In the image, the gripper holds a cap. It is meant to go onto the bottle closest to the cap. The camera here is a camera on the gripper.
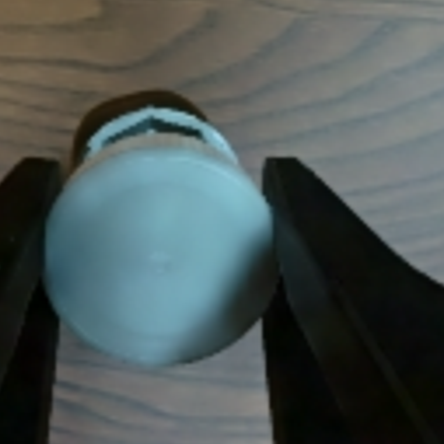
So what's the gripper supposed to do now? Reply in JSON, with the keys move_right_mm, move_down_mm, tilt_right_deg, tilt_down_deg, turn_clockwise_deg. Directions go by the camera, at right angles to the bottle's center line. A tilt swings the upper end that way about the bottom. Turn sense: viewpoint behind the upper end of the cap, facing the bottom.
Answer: {"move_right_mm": -0.4, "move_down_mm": -8.5, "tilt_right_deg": 0, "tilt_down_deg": -14, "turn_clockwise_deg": 0}
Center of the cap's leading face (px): (159, 235)
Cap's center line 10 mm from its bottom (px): (160, 251)
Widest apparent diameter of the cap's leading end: 214 px
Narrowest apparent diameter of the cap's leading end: 197 px
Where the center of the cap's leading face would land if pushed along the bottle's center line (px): (159, 236)
